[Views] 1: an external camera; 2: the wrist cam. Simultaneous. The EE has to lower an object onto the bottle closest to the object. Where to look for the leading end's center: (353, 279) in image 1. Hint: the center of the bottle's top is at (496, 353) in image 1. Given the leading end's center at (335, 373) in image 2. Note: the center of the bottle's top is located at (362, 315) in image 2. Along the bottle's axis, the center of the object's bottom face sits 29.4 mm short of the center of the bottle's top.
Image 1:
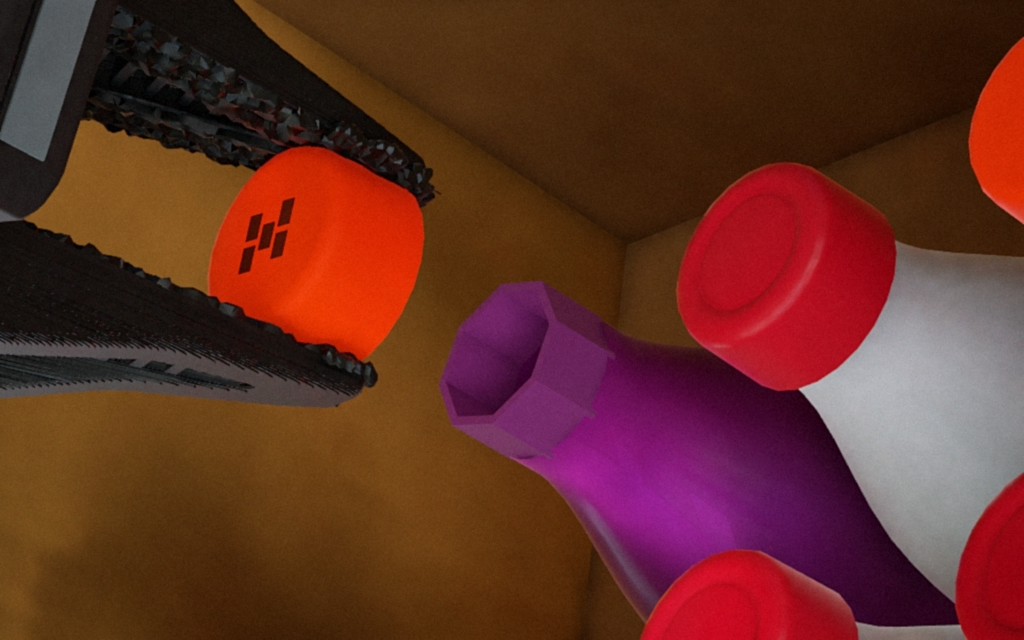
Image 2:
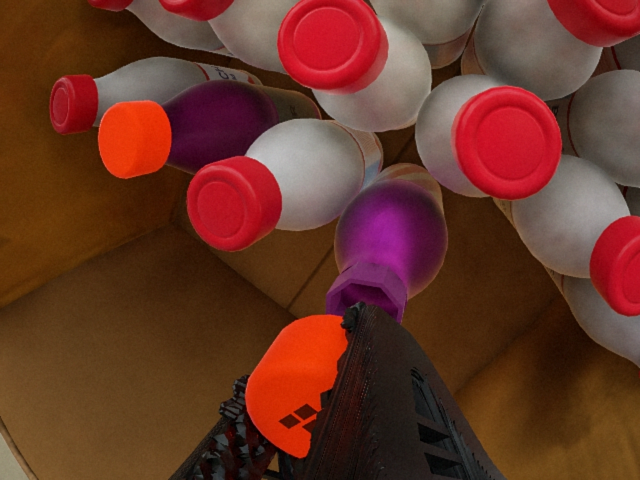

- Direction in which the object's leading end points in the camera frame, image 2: [0.28, -0.29, 0.91]
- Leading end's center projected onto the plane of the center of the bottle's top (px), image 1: (501, 367)
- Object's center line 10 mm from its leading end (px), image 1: (299, 252)
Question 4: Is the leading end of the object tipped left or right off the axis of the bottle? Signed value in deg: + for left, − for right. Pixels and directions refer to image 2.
2
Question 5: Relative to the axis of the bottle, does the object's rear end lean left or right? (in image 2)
Right
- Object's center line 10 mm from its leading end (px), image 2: (322, 404)
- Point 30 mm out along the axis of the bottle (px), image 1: (346, 263)
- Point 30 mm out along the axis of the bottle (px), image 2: (333, 385)
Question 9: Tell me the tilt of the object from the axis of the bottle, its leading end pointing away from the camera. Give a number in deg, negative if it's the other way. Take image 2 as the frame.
4
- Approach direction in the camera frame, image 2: [0.32, -0.34, 0.88]
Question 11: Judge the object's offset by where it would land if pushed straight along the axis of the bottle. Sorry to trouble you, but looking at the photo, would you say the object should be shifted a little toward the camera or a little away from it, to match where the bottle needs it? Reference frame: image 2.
away
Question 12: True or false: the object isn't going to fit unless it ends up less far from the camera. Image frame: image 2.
False
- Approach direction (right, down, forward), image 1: [0.72, 0.43, 0.55]
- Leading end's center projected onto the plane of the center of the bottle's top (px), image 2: (364, 305)
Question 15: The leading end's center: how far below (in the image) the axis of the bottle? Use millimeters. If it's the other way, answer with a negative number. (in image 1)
1
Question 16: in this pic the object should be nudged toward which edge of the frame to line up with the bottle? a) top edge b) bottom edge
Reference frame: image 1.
a
